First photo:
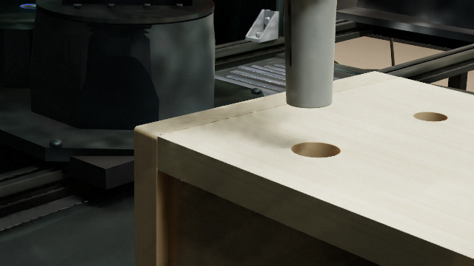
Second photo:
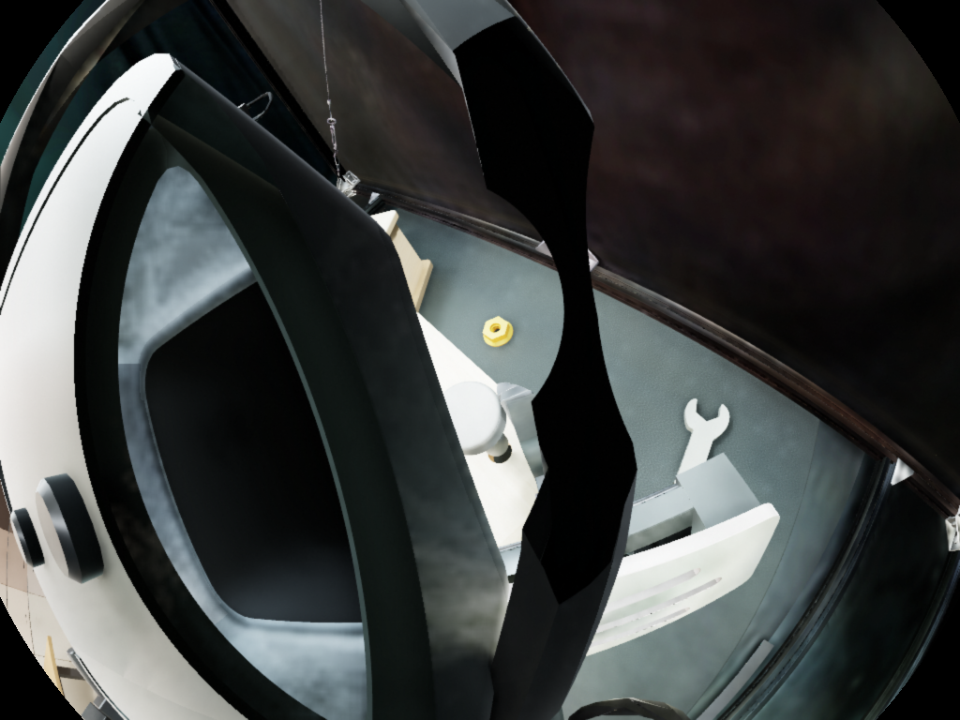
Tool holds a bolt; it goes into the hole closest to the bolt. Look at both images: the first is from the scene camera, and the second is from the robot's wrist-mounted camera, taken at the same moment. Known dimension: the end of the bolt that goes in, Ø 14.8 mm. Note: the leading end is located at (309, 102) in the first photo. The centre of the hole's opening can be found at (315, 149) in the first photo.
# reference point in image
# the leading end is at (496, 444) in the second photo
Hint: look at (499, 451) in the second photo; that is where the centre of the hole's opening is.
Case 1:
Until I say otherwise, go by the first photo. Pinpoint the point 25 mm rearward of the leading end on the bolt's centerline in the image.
(309, 23)
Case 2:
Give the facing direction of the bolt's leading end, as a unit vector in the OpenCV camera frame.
[0.01, 0.96, 0.28]
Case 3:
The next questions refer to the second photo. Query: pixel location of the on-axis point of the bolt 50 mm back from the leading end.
(468, 417)
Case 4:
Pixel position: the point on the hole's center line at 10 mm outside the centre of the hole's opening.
(494, 447)
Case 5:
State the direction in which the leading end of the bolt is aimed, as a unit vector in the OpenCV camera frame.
[0.30, 0.45, 0.84]
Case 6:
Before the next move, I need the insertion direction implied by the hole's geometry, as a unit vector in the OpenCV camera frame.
[0.33, 0.47, 0.82]
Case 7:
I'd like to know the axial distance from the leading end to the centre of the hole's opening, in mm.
15.4 mm
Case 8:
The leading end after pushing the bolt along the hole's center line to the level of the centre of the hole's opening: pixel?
(503, 451)
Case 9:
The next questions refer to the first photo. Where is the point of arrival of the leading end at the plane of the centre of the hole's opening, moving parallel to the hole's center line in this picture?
(307, 149)
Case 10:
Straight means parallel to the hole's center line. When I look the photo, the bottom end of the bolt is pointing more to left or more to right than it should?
right
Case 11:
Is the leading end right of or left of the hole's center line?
Left
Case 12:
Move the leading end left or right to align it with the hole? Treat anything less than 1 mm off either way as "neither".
Right
